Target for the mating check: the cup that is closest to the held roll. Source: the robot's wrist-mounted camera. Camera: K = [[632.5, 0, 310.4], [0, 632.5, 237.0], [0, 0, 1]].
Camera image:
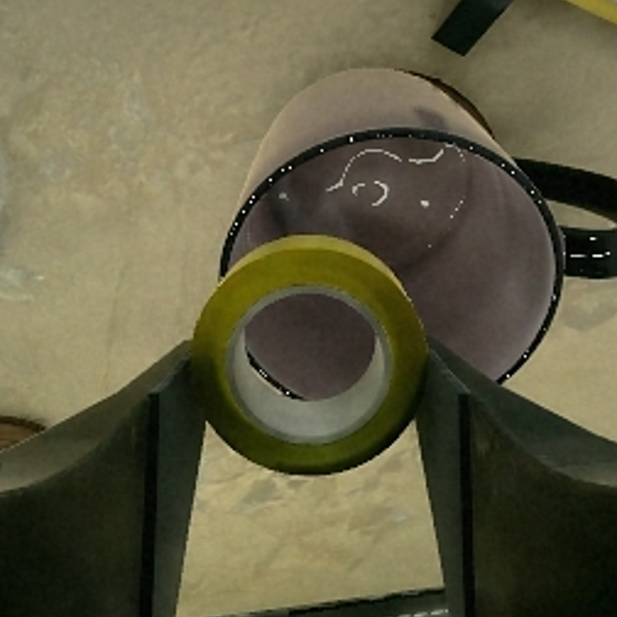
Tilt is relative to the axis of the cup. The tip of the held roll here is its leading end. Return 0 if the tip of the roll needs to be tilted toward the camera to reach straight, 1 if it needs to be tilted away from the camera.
0
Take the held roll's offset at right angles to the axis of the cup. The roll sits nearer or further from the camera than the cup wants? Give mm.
Nearer, 5.9 mm.
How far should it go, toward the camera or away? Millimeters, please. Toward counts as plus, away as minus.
-5.9 mm
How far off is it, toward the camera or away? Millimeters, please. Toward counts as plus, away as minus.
+5.9 mm
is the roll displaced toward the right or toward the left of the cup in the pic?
toward the left
